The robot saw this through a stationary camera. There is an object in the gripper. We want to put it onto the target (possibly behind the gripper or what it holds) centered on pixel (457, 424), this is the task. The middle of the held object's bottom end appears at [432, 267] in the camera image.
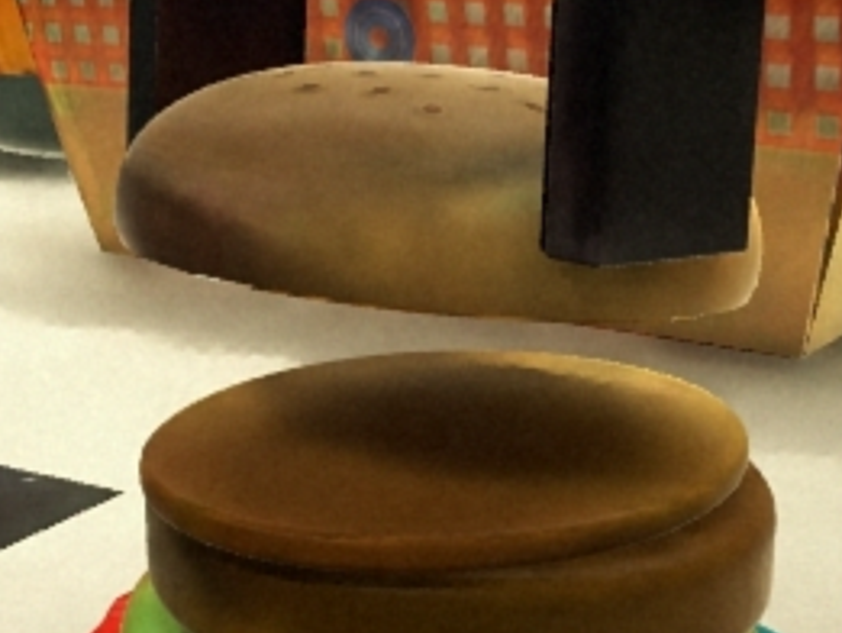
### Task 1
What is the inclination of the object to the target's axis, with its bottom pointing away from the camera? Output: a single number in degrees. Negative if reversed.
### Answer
-4
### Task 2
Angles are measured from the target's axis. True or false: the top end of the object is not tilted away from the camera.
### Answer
False
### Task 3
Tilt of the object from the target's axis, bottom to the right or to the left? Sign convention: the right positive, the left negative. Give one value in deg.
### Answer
-5
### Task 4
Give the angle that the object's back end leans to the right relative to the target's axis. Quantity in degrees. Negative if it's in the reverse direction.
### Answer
5
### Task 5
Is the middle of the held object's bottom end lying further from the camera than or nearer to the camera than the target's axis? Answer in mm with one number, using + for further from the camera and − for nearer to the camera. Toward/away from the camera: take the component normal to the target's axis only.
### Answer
3.6
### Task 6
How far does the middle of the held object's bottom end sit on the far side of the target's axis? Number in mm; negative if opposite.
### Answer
3.6
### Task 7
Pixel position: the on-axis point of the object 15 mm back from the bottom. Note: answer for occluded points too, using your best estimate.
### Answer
[446, 129]
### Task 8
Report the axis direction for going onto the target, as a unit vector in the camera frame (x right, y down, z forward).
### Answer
[-0.01, 0.98, 0.19]
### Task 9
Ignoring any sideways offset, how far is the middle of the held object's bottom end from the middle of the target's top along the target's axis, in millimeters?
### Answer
16.5 mm
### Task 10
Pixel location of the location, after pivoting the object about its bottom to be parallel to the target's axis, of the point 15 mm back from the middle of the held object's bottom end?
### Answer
[434, 129]
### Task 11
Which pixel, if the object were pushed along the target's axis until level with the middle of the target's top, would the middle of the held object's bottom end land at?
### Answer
[430, 414]
